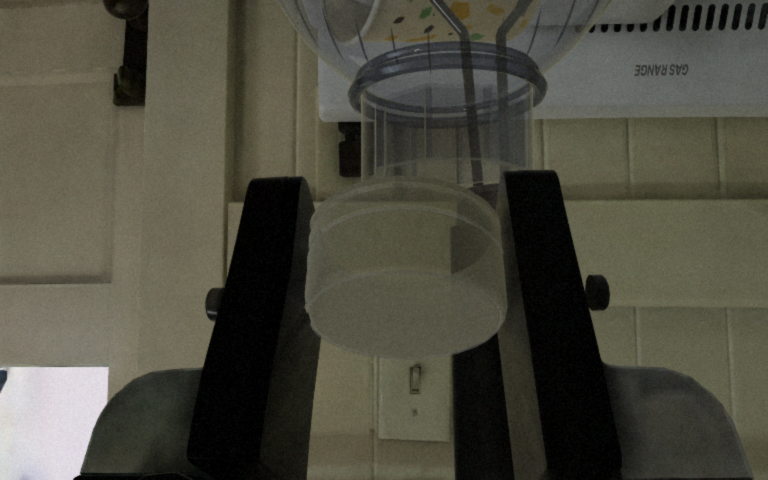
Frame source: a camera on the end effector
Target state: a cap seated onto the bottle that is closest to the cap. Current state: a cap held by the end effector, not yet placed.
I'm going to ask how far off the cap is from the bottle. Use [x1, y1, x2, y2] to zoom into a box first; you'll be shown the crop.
[200, 0, 620, 420]
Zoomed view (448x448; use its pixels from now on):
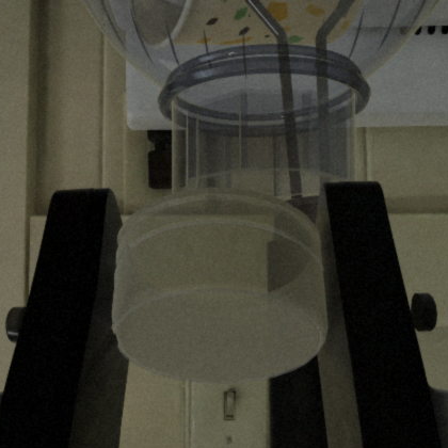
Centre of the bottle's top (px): (262, 184)
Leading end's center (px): (218, 255)
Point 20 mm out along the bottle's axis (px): (263, 333)
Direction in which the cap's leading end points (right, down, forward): [0.03, -0.82, 0.57]
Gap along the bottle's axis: 9.5 mm
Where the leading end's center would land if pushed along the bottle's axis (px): (218, 185)
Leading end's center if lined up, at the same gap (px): (263, 254)
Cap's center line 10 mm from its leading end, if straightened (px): (218, 329)
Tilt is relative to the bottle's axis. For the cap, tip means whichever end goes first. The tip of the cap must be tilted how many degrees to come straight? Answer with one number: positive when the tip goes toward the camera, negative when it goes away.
+31°
